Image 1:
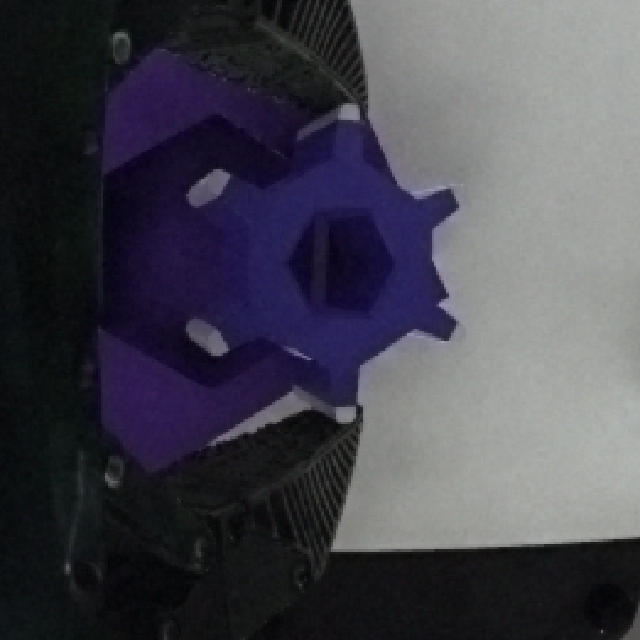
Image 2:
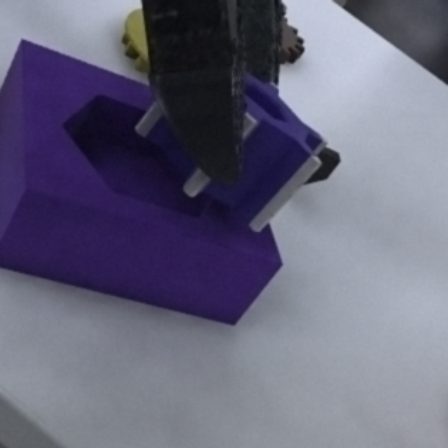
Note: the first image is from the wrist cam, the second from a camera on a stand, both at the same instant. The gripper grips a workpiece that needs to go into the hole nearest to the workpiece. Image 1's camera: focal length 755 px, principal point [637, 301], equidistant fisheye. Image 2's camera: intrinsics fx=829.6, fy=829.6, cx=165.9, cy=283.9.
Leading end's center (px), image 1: [300, 263]
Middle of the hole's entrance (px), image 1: [211, 255]
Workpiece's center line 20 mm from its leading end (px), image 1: [322, 263]
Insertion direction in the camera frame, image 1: [-0.56, -0.22, 0.80]
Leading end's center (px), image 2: [205, 169]
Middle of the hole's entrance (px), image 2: [147, 153]
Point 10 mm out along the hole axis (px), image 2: [157, 134]
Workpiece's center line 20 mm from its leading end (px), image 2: [236, 132]
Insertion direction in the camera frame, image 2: [-0.45, 0.66, 0.60]
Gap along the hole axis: 9.4 mm
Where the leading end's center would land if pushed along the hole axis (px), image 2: [194, 186]
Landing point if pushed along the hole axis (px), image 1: [295, 257]

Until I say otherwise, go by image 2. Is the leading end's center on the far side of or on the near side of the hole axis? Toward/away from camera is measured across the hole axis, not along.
Near side

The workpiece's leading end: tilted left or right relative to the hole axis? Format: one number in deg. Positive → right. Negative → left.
-7

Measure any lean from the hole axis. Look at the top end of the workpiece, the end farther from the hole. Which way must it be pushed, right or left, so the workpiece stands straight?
Left

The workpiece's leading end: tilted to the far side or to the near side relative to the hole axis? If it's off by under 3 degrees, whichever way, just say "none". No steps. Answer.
Near side

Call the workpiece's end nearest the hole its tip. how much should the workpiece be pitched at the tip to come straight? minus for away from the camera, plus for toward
-10°

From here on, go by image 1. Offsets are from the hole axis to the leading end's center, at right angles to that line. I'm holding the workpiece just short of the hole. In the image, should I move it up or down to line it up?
up

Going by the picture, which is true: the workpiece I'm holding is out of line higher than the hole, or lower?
lower
